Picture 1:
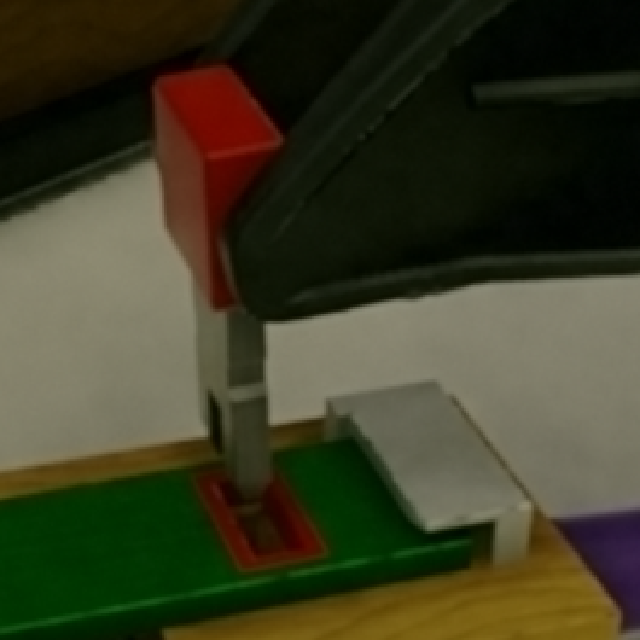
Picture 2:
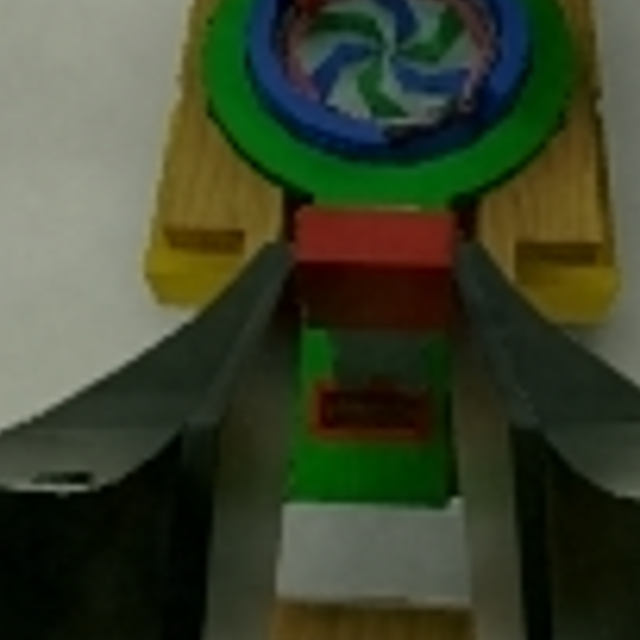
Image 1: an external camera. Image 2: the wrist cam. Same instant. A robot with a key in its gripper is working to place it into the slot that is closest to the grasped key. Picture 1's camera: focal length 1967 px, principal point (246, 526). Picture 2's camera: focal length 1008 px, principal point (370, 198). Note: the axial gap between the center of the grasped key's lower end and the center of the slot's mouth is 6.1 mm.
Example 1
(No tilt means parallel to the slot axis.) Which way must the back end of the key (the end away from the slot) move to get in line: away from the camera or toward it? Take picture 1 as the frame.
Away from the camera

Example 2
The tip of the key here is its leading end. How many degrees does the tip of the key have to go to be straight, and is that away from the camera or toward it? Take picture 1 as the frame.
2.3°, toward the camera

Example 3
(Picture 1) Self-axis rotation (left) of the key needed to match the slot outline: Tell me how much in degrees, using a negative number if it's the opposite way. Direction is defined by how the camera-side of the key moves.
-0.4

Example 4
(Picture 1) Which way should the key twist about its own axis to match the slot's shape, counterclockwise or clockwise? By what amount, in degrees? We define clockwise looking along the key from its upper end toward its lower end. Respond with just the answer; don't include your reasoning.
0.4 degrees counterclockwise

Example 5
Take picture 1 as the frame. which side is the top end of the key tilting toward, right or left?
left

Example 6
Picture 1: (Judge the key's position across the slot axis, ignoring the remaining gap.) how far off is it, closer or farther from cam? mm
farther, 1.0 mm

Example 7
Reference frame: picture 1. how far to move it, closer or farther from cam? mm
closer, 1.0 mm
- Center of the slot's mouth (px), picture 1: (257, 514)
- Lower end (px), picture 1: (236, 471)
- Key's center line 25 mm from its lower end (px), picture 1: (228, 308)
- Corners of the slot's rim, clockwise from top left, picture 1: (214, 482), (260, 474), (302, 546), (254, 556)
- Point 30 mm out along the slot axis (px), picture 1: (259, 316)
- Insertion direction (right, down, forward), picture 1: [0.00, 0.81, 0.58]
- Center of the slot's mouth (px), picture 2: (371, 410)
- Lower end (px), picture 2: (382, 387)
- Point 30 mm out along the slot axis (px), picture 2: (370, 347)
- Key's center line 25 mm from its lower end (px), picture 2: (379, 323)
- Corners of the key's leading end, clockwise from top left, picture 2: (342, 377), (422, 379), (422, 397), (341, 394)
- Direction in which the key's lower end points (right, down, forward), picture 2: [0.03, 0.56, 0.83]
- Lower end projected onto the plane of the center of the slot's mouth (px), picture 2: (382, 398)
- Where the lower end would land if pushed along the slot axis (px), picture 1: (236, 509)

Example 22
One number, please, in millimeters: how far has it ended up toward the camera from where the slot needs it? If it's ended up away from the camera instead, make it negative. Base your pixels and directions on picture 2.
-2.3 mm

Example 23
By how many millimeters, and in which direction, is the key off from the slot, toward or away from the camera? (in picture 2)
2.3 mm away from the camera
